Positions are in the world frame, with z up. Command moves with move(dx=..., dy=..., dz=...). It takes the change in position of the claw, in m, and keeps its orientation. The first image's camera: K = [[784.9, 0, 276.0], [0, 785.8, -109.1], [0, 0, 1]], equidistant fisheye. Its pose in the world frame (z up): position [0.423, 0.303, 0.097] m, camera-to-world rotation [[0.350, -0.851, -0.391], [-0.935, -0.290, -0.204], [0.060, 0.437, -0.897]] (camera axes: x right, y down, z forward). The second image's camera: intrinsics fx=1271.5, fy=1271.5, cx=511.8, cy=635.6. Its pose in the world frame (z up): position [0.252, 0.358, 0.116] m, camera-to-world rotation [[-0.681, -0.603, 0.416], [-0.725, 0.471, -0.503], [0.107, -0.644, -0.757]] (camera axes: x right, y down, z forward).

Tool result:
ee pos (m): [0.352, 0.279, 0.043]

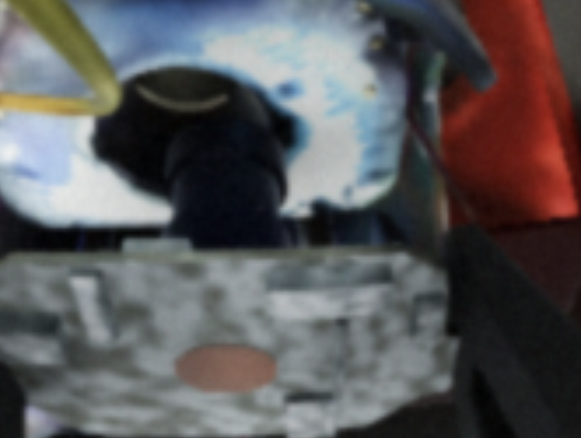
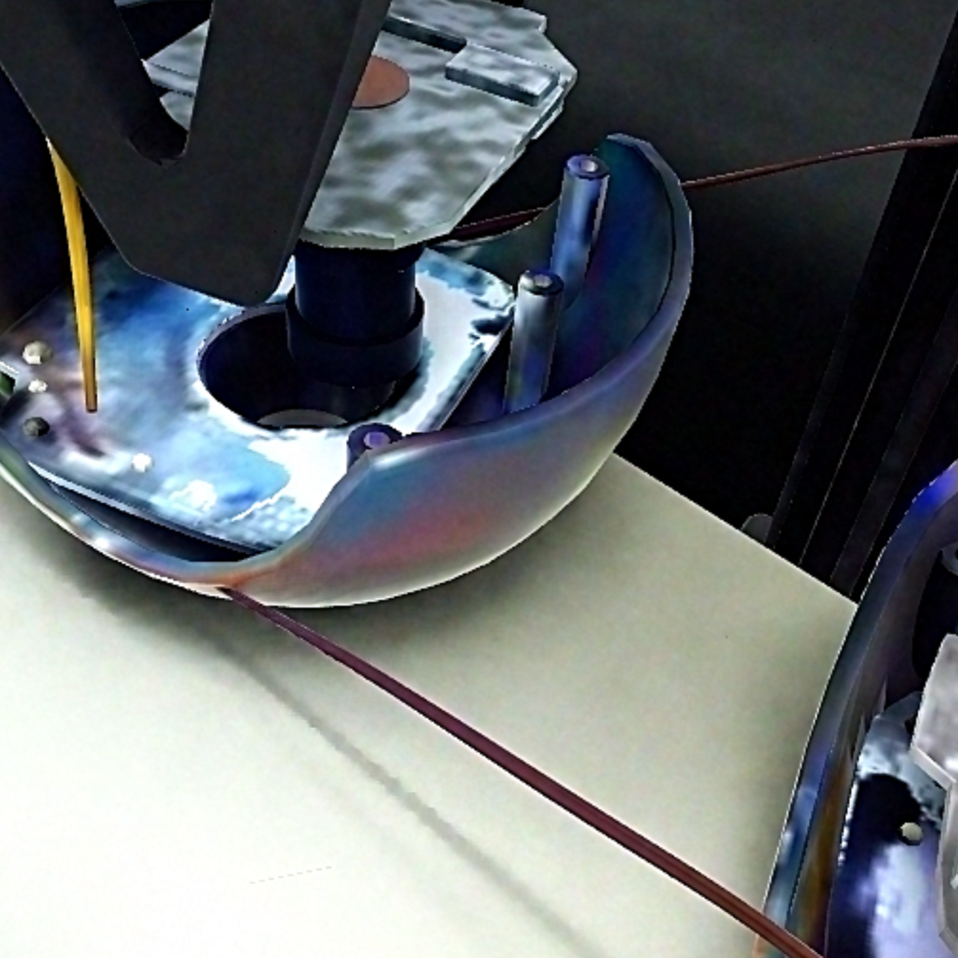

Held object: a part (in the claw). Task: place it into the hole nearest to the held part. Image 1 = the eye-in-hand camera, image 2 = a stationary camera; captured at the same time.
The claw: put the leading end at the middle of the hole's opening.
move(dx=0.002, dy=0.007, dz=0.000)
